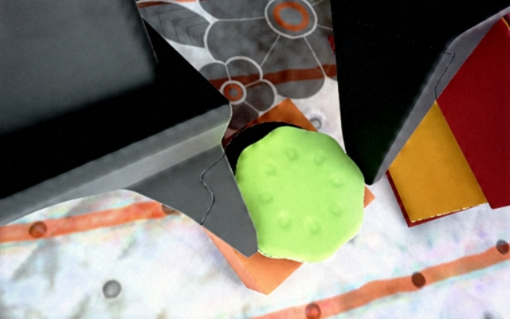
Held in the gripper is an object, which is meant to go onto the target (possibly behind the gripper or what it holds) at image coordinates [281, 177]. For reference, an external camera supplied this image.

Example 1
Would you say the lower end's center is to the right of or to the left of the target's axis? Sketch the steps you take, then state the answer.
Lower end at (294, 195), target at (281, 177)
Gap along the axis ≈ 2.3 mm
Pushed straight on, it lands at (292, 196)
Its miss has a component of 10.9 px to the right
Scale that way ≈ 2.69 px/mm
Offset = 10.9 / 2.69 = 4.1 mm
Answer: right
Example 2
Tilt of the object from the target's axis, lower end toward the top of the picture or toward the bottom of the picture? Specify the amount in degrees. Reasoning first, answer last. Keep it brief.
Lower end at (294, 195)
10 mm back along its center line: (302, 188)
If it were straight, that would be at (302, 188)
The difference has a component of 0.6 px toward the bottom of the picture
At about 3.01 px/mm, that's 0.6 / 3.01 = 0.2 mm
Its upper end leans asin(0.2 / 10) = 1° that way, so its lower end points toward the top of the picture
Answer: up, 1°
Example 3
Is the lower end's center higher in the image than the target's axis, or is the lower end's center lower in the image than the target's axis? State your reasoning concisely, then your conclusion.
Lower end at (294, 195), target at (281, 177)
Gap along the axis ≈ 2.3 mm
Pushed straight on, it lands at (292, 196)
Its miss has a component of 18.9 px toward the bottom of the picture
Scale that way ≈ 2.68 px/mm
Offset = 18.9 / 2.68 = 7.1 mm
Answer: lower
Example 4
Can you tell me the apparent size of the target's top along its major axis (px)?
128 px
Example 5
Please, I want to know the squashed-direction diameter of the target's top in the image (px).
119 px
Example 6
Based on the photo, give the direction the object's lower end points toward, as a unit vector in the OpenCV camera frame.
[-0.16, 0.32, 0.94]
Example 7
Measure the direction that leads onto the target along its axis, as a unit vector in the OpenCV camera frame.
[-0.14, 0.34, 0.93]
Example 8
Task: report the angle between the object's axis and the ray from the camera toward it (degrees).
20°
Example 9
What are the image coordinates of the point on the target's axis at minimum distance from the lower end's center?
(282, 175)
